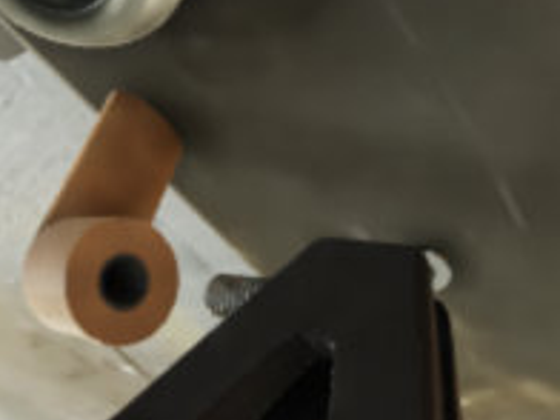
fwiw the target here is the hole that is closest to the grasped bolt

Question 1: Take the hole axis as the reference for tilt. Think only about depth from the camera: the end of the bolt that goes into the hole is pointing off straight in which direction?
Toward the camera
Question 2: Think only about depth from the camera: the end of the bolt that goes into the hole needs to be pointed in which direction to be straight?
Away from the camera
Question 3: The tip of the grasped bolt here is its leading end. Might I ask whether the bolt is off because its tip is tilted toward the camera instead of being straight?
Yes
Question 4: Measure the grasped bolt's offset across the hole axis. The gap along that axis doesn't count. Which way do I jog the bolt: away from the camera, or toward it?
away
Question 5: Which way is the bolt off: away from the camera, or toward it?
toward
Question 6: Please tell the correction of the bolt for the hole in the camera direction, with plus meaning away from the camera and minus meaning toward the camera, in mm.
+3.4 mm
